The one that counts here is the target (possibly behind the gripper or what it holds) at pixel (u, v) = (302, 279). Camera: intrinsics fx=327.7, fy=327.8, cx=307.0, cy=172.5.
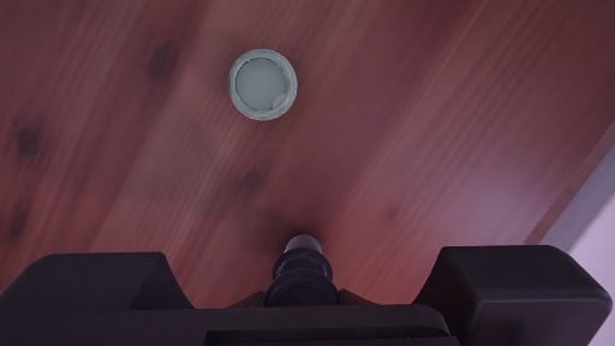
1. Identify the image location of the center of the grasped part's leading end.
(302, 303)
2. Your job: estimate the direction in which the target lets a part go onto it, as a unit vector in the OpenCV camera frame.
[0.01, -0.20, 0.98]
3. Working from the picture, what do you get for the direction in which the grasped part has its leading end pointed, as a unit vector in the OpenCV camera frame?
[-0.03, -0.19, 0.98]
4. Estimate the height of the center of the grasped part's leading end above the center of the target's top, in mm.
34.5 mm
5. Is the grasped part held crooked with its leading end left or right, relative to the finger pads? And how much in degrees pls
Can't tell exactly from this view: probably between 59 deg left and 12 deg right. A closer look or another angle would help.
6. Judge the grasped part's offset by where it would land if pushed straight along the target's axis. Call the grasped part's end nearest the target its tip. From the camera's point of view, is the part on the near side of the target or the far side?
The near side.
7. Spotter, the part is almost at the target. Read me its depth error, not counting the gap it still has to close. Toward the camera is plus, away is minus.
+7.1 mm
